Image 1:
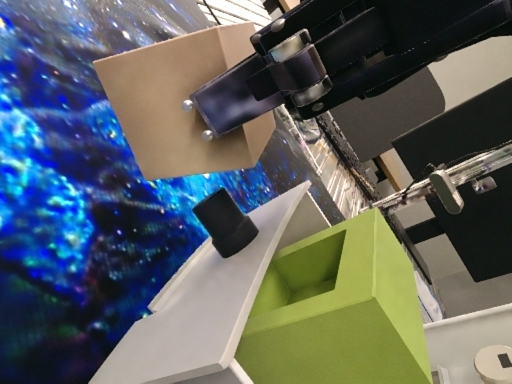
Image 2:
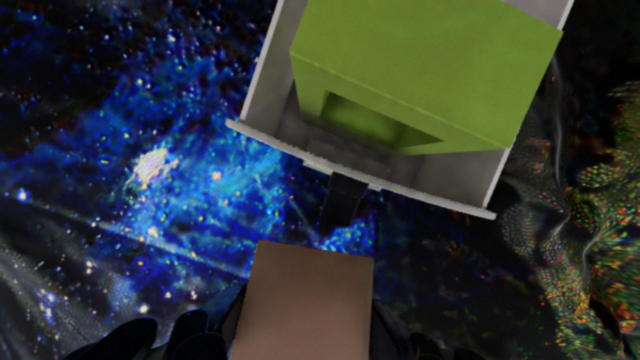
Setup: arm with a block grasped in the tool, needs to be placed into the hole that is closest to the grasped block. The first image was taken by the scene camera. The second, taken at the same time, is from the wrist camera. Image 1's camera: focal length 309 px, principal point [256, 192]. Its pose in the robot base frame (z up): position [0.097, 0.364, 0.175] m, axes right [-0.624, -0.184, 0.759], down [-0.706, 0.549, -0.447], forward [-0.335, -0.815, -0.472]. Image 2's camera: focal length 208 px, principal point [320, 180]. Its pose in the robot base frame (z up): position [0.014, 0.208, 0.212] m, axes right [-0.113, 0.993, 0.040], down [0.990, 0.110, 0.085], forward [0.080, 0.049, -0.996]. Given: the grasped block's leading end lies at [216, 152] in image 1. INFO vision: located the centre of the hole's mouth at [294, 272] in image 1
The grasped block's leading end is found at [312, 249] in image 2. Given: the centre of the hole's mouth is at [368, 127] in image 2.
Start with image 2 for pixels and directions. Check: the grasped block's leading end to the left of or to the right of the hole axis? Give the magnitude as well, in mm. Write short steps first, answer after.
Leading end at [312, 249], hole at [368, 127]
Gap along the axis ≈ 83.0 mm
Pushed straight in, it lands at [363, 125]
Its miss has a component of 5.1 px to the left
Scale that way ≈ 1.67 px/mm
Offset = 5.1 / 1.67 = 3.1 mm
So: Left, 3.1 mm
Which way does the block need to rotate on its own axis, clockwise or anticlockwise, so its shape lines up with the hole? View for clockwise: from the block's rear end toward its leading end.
Clockwise
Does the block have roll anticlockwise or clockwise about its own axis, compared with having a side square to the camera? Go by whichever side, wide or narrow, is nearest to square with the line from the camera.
Clockwise
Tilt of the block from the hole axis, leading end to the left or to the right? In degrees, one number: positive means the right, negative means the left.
-14
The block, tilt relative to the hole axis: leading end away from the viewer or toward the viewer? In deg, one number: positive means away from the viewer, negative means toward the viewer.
23
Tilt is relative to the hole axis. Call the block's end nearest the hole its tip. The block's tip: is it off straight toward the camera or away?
Away, by 23°.
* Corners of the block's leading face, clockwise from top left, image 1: [145, 182], [190, 141], [276, 127], [254, 168]
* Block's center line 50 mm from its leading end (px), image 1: [186, 58]
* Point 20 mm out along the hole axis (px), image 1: [275, 245]
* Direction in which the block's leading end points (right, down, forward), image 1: [0.23, 0.86, 0.45]
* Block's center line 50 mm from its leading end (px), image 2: [297, 345]
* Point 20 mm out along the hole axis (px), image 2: [355, 158]
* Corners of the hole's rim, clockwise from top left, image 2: [325, 89], [445, 141], [393, 149], [319, 118]
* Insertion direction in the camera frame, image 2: [0.37, -0.93, -0.06]
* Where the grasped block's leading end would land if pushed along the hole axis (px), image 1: [295, 269]
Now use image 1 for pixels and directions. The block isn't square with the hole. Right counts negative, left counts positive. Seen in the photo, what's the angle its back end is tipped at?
-16°
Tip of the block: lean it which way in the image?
Right
